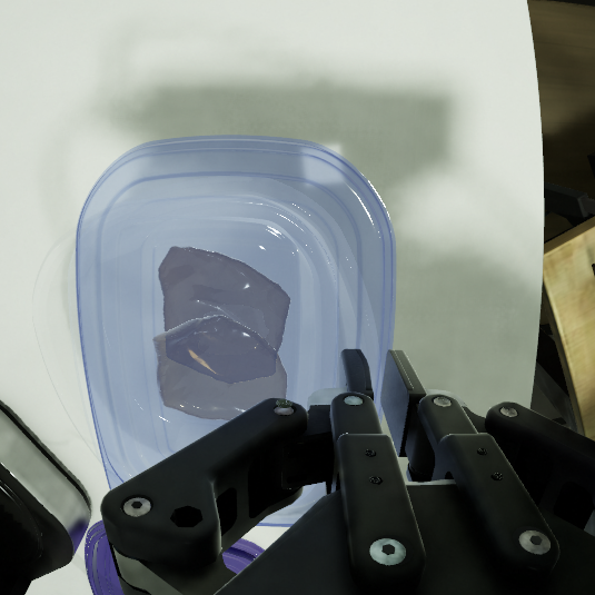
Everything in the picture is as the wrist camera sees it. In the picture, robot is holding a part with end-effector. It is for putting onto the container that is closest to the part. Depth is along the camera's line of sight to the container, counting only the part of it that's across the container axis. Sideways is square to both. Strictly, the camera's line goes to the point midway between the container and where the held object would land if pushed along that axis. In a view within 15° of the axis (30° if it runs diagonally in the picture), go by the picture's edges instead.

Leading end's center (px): [225, 360]

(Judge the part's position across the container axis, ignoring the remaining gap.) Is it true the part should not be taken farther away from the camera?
No
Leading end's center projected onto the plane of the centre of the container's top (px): [230, 344]
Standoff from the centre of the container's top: 15.6 mm

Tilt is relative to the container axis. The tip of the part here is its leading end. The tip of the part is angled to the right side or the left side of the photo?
It is angled to the right side.

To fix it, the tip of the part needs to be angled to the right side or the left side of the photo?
It needs to be angled to the left side.
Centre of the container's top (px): [197, 384]
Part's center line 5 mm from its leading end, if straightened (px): [223, 366]
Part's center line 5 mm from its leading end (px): [222, 366]
